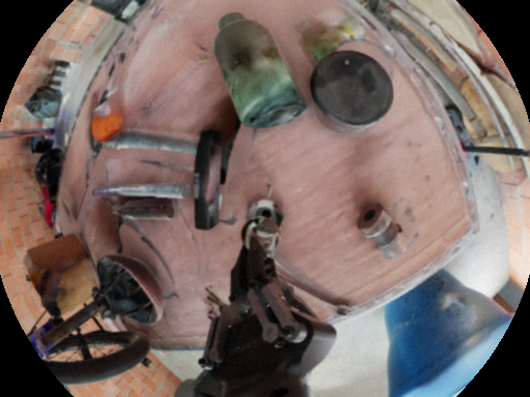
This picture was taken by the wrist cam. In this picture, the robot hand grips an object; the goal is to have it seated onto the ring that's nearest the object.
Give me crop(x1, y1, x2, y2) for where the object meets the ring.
crop(190, 190, 300, 300)
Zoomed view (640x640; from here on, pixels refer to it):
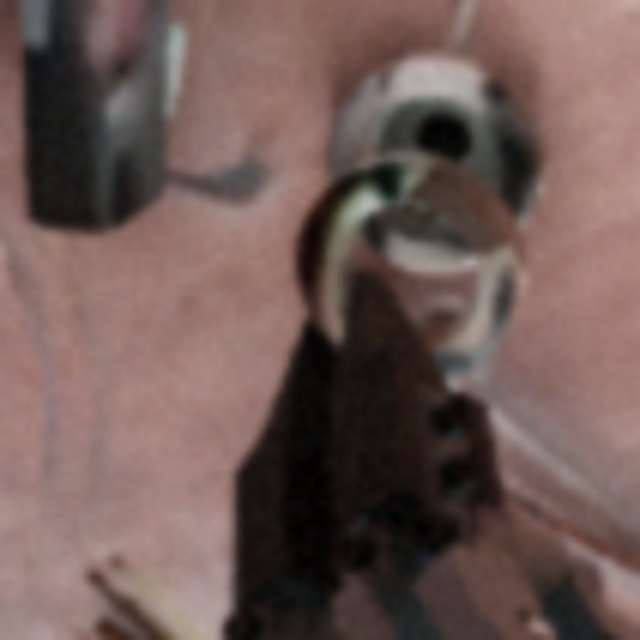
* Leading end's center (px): (420, 259)
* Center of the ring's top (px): (429, 171)
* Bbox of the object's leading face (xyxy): [317, 151, 528, 362]
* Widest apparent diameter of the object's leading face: 221 px
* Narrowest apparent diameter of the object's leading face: 202 px
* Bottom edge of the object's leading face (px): (418, 361)
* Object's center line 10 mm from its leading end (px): (403, 276)
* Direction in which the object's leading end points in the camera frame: [0.27, -0.10, 0.96]
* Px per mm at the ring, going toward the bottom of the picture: 5.5
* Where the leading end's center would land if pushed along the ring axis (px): (428, 247)
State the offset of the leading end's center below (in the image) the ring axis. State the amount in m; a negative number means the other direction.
+0.014
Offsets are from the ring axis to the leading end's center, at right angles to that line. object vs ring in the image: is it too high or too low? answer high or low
low
